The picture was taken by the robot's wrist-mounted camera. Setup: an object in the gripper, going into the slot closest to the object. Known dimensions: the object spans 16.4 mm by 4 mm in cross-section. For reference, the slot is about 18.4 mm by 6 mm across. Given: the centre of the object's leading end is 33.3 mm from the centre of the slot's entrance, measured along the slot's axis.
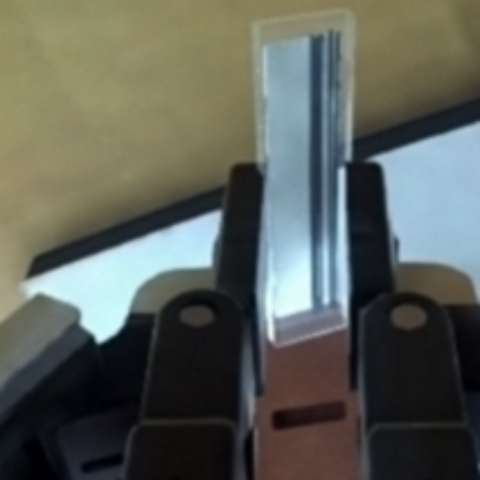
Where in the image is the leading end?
(309, 331)
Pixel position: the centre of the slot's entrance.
(308, 415)
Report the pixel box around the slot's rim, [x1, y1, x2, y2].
[271, 399, 346, 431]
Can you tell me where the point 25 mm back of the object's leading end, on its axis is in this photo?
(306, 232)
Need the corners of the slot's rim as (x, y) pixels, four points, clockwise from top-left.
(271, 411), (345, 399), (346, 419), (271, 431)
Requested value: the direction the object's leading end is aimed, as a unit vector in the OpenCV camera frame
[-0.06, 0.80, 0.60]
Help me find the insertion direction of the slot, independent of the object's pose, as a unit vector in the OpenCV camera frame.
[0.14, 0.74, 0.66]
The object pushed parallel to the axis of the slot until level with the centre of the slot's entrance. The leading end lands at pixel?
(340, 424)
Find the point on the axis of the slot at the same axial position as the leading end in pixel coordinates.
(273, 322)
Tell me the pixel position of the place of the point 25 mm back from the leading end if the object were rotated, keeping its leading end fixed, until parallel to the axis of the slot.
(279, 241)
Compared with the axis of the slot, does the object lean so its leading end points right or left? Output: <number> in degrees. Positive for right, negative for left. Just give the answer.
-12
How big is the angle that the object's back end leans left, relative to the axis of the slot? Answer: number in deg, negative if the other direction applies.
-12
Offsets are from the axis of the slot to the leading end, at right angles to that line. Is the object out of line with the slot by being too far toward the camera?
Yes
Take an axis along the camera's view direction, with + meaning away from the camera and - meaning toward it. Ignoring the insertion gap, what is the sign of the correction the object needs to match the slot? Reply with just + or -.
+
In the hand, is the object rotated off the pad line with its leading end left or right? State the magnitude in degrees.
0°
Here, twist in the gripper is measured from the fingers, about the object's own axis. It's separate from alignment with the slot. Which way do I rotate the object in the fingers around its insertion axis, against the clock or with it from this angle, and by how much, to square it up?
With the clock, 23°
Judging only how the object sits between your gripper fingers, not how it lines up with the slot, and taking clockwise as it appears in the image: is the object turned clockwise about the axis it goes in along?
No
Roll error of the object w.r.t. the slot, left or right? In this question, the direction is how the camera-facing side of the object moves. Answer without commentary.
right
